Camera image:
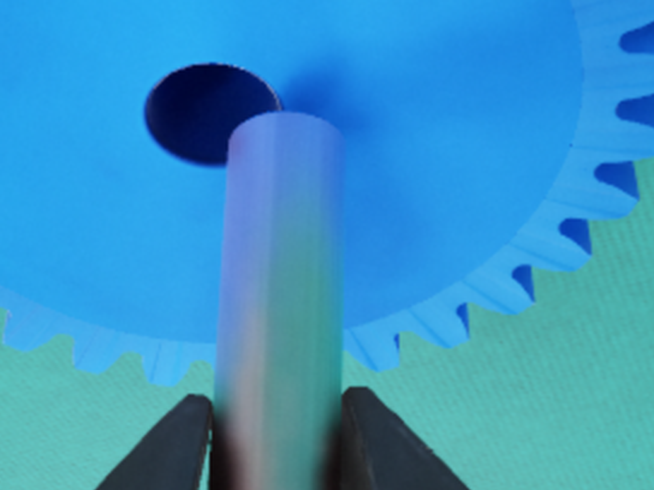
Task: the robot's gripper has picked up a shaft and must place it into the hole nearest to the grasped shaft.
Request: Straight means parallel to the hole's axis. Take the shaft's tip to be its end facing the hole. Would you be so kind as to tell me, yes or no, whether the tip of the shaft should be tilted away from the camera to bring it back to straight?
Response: Yes

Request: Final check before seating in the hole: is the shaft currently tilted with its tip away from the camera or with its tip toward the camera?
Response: It is tilted with its tip 10° toward the camera.

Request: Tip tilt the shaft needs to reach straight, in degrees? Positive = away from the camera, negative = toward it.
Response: +10°

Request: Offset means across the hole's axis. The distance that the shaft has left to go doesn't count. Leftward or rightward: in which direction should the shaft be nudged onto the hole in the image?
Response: Leftward

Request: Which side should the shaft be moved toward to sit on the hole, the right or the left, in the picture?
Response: left

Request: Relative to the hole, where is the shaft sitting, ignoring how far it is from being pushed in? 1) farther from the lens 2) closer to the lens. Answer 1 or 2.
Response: 2

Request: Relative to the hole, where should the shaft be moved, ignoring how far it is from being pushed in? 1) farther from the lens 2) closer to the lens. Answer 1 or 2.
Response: 1
